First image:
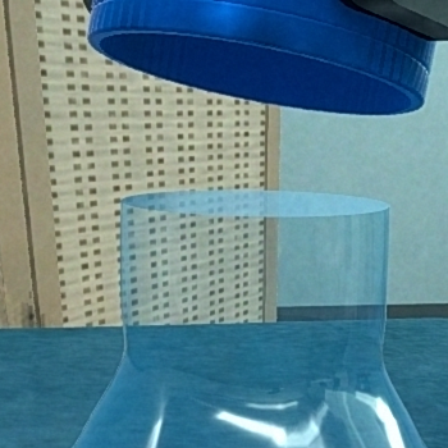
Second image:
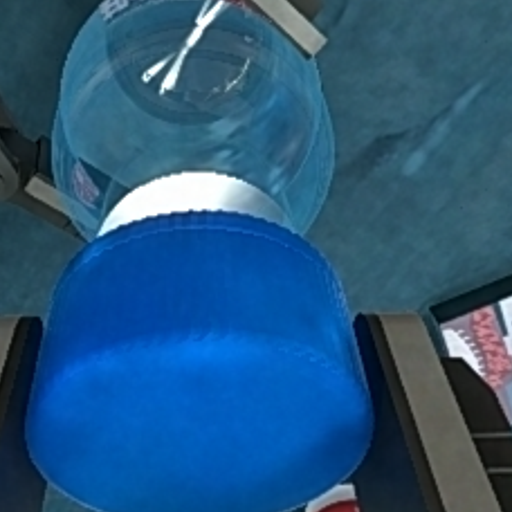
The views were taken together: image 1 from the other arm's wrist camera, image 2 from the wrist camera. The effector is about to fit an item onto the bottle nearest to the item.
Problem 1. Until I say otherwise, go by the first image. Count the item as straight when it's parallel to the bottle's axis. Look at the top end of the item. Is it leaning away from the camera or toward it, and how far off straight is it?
Away from the camera, 8.2 degrees

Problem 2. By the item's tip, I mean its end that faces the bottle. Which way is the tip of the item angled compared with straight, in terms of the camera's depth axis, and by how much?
Toward the camera, 8.2°

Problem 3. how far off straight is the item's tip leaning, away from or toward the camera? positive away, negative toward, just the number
-8.2°

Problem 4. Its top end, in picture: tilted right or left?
right

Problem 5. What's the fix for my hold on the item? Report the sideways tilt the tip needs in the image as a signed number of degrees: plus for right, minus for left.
9.4°

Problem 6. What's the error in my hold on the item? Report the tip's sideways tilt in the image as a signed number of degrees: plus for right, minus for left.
-9.4°
